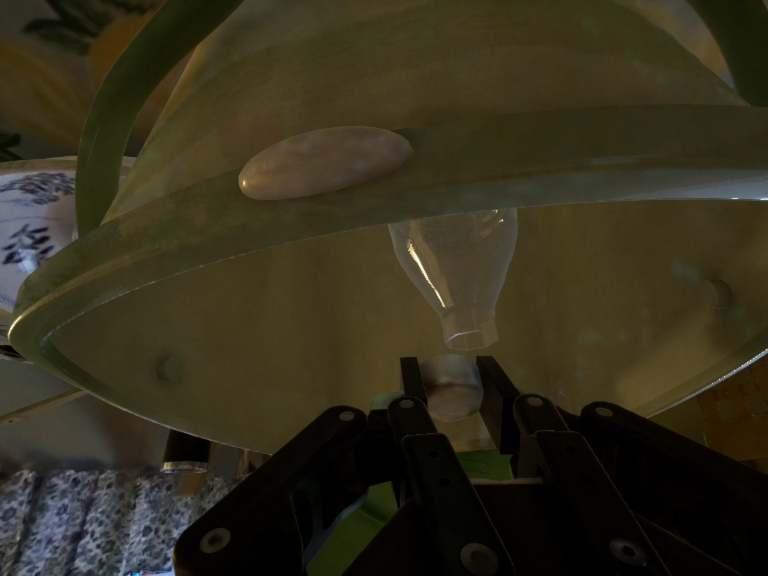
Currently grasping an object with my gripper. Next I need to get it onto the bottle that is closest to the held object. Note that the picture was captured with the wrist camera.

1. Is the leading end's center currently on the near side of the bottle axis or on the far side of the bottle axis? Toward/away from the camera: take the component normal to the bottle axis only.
far side
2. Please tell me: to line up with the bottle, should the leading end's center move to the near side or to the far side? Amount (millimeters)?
near side, 4 mm
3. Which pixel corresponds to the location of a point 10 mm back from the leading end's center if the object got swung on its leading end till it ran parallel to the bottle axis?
(448,398)
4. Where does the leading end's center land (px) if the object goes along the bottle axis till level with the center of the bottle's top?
(442,347)
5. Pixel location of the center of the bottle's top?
(471,341)
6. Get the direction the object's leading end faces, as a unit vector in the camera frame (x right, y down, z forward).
[-0.02, -0.64, 0.77]
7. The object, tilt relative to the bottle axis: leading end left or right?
left
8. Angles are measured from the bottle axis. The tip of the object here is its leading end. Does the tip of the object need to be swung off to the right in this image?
Yes.
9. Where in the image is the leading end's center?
(445,374)
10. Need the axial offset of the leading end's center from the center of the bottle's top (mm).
12 mm
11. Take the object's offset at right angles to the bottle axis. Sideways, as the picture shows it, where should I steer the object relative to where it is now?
Further right
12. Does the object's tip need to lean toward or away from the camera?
It needs to lean toward the camera.
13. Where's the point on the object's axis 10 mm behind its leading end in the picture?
(448,394)
